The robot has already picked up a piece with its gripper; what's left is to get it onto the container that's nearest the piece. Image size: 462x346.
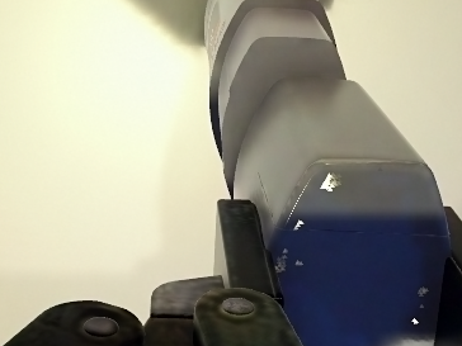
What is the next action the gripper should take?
Swing the piece's back end 3 degrees left, pivoting on its leading end. Move the piece 1.4 mm left and 11.2 mm toward the camera. Then guide it straight on.
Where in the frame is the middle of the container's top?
(285, 134)
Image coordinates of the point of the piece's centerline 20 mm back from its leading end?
(325, 228)
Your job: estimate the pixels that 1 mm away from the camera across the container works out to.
4.7
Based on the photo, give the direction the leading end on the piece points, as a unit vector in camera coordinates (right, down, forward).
[0.01, -0.31, 0.95]
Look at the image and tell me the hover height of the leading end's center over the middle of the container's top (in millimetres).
1.9
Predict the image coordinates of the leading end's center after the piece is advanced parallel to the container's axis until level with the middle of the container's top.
(305, 181)
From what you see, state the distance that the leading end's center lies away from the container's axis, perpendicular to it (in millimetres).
11.2
